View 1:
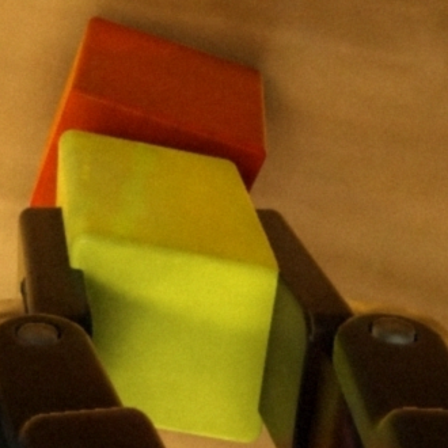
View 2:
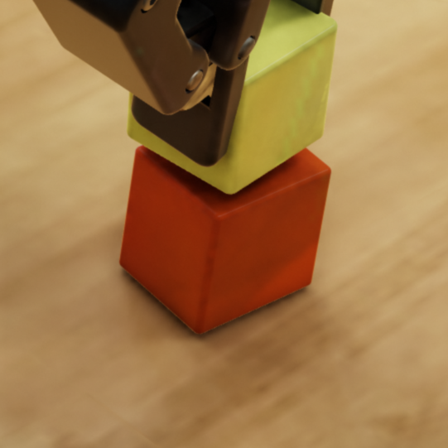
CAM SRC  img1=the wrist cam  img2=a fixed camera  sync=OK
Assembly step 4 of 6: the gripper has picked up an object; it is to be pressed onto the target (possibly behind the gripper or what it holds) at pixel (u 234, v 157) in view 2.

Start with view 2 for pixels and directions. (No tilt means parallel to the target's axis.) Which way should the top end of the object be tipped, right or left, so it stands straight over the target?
It should be tipped right.
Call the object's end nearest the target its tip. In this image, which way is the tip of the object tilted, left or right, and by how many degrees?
Right, 3 degrees
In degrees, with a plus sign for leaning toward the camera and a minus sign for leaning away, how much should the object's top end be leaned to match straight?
-10°
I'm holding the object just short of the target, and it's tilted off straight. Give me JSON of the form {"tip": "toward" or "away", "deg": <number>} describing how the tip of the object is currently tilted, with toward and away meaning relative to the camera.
{"tip": "away", "deg": 10}
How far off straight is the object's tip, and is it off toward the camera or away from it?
10°, away from the camera
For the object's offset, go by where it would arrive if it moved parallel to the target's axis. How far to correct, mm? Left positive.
-2.8 mm
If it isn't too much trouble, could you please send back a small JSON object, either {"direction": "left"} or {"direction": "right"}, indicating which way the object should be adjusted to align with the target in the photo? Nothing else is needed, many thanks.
{"direction": "right"}
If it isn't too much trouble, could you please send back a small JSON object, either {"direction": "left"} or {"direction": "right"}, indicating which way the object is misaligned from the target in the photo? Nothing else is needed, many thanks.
{"direction": "left"}
